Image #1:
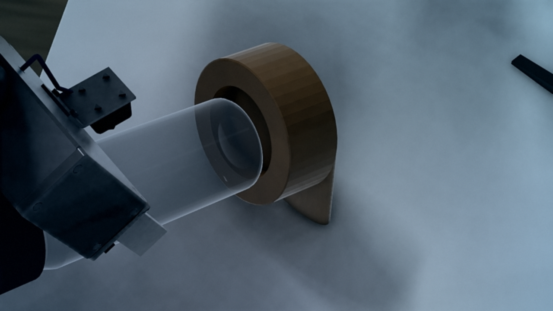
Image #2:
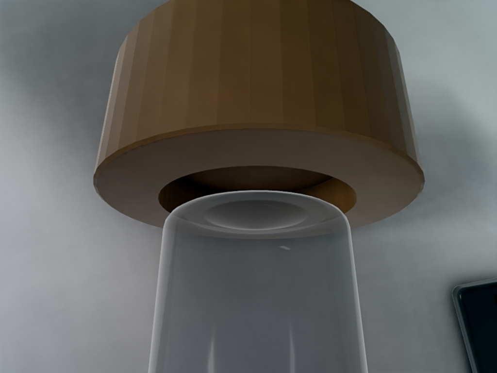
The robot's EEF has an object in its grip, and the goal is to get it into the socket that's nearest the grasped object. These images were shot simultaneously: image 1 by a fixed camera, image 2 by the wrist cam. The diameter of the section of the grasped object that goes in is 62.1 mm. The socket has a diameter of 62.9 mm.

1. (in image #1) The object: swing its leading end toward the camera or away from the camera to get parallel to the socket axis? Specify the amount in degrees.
0°
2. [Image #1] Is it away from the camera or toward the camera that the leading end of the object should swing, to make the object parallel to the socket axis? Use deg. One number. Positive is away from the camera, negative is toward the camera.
0
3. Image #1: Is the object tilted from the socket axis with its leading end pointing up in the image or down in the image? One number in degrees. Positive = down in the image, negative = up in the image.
0
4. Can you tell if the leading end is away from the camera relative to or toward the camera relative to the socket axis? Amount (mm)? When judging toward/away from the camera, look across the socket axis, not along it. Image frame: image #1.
Away, 7 mm
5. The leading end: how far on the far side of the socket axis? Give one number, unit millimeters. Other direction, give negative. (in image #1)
+7
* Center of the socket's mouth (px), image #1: (240, 132)
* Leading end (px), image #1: (235, 141)
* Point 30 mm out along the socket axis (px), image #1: (203, 146)
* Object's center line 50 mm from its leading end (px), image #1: (173, 165)
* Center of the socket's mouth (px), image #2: (256, 206)
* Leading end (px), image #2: (255, 217)
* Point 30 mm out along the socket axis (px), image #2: (256, 303)
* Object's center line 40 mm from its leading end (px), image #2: (257, 343)
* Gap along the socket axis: 1 mm
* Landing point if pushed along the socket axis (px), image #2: (255, 213)
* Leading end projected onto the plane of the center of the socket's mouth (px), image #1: (237, 141)
